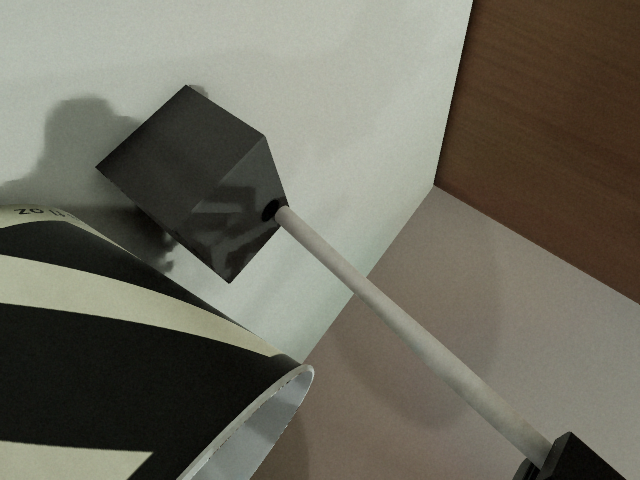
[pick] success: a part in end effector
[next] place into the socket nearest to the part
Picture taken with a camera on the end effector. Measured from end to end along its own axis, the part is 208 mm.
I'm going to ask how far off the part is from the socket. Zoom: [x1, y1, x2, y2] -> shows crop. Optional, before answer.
[230, 170, 330, 270]
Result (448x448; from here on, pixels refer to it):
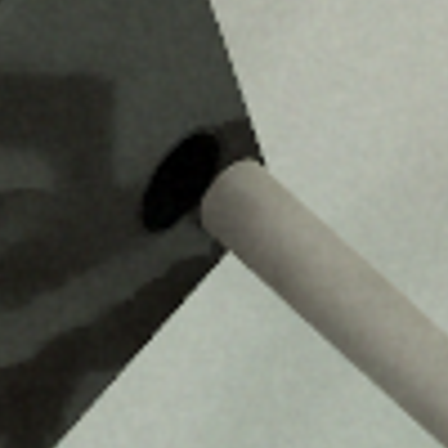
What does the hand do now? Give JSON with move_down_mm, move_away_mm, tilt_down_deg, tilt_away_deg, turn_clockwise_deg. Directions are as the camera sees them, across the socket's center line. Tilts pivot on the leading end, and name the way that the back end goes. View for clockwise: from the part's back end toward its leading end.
{"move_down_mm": 1.8, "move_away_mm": 0.2, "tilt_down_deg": -6, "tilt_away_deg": 7, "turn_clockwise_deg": 0}
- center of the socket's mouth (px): (179, 182)
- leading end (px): (231, 195)
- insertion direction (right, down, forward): [-0.78, -0.55, 0.30]
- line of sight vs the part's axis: 59°
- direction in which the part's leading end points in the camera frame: [-0.67, -0.61, 0.42]
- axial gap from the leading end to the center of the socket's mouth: 5 mm
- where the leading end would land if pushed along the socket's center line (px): (190, 165)
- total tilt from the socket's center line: 10°
